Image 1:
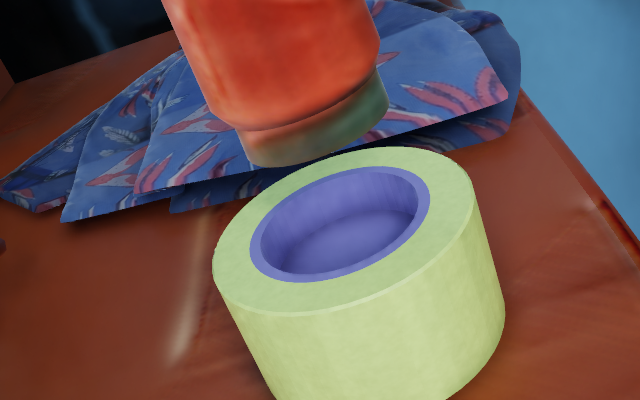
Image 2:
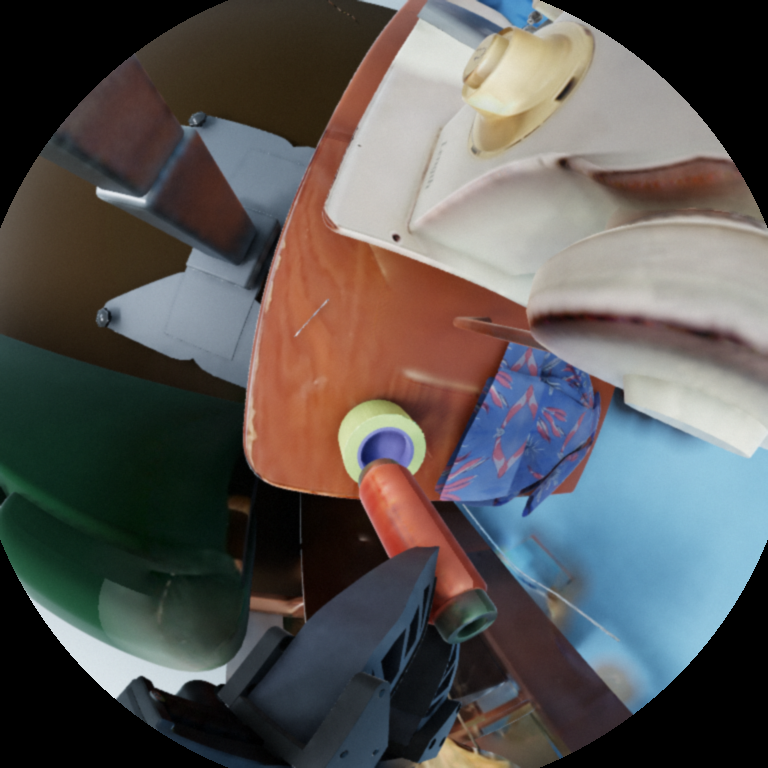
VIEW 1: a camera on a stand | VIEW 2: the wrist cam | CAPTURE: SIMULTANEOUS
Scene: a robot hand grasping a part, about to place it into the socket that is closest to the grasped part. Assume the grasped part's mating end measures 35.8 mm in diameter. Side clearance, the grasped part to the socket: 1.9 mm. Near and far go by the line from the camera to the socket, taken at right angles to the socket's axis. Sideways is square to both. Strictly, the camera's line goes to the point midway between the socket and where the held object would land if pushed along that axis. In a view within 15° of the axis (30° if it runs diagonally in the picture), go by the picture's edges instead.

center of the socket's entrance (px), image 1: x=337, y=219
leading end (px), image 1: x=316, y=125
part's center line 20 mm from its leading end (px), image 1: x=279, y=37
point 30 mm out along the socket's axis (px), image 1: x=295, y=110
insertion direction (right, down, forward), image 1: [0.32, 0.81, 0.50]
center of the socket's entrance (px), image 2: x=386, y=454
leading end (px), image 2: x=381, y=479
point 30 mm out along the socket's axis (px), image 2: x=397, y=474
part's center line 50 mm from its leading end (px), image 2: x=410, y=526
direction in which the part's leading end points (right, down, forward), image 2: [-0.31, -0.21, 0.93]
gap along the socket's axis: 29.7 mm
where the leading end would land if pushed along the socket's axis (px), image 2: x=371, y=458
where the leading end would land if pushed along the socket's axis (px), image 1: x=359, y=238

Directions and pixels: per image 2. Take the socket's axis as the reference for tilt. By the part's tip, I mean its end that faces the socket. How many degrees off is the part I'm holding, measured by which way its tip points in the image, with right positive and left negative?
-3.7°

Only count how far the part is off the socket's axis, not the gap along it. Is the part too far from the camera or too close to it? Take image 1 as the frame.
Too close to the camera, by 10.9 mm.

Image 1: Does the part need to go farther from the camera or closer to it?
Farther from the camera, by 10.9 mm.

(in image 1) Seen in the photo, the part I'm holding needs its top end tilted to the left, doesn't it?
No

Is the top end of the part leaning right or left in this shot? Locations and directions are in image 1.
Left.
